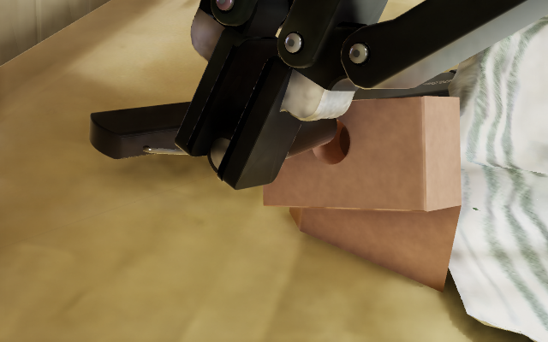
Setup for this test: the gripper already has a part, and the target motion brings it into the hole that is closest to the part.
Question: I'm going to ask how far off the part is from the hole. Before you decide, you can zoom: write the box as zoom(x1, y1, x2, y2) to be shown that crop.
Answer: zoom(290, 60, 460, 230)
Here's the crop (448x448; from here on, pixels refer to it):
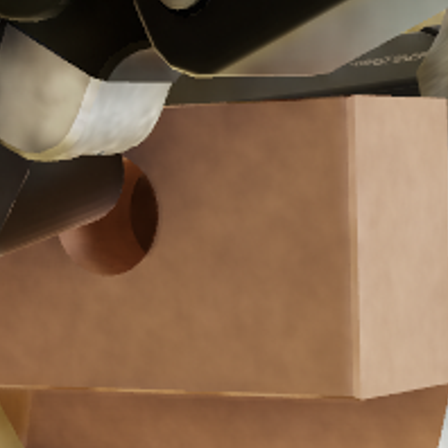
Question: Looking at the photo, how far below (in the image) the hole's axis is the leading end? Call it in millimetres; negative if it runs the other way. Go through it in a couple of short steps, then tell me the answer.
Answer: Leading end at (84, 163), hole at (106, 214)
Gap along the axis ≈ 0.8 mm
Pushed straight in, it lands at (87, 163)
Its miss has a component of 51.3 px up in the image
Scale that way ≈ 8.02 px/mm
Offset = 51.3 / 8.02 = 6.4 mm
=> -6.4
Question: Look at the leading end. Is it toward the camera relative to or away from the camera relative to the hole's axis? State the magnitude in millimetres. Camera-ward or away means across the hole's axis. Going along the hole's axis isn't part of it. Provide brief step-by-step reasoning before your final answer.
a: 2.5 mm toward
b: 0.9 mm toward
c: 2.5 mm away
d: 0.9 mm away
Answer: Leading end at (84, 163), hole at (106, 214)
Gap along the axis ≈ 0.8 mm
Pushed straight in, it lands at (87, 163)
Its miss has a component of 16.8 px away from the camera
Scale that way ≈ 6.7 px/mm
Offset = 16.8 / 6.7 = 2.5 mm
=> c
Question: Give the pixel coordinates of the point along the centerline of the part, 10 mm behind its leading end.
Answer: (38, 179)
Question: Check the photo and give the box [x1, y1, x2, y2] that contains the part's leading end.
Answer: [39, 110, 130, 217]
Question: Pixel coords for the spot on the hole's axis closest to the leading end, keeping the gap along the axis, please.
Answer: (102, 214)
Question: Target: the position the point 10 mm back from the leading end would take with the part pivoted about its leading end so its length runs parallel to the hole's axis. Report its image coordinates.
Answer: (37, 164)
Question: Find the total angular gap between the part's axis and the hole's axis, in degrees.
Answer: 10
